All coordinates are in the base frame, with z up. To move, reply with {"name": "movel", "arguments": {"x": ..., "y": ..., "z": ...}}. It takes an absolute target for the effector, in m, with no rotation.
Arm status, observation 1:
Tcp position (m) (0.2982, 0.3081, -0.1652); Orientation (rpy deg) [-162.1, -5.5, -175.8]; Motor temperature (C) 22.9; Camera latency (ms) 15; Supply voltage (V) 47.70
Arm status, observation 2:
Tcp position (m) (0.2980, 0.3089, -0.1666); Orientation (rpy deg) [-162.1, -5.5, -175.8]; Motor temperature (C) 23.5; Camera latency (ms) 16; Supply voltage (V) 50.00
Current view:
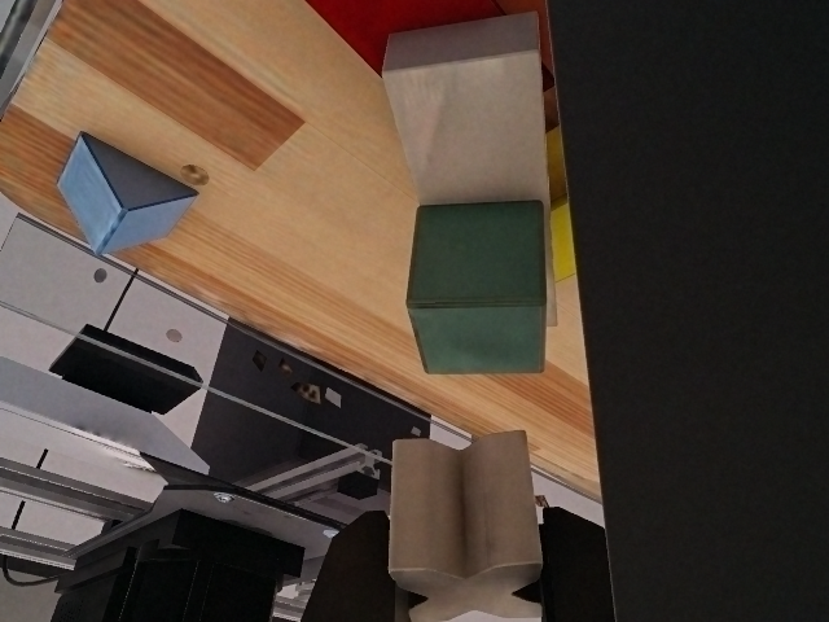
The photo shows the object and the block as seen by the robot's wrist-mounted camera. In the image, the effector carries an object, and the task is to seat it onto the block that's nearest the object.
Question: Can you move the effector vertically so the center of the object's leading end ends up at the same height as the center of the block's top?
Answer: {"name": "movel", "arguments": {"x": 0.2980, "y": 0.3089, "z": -0.1956}}
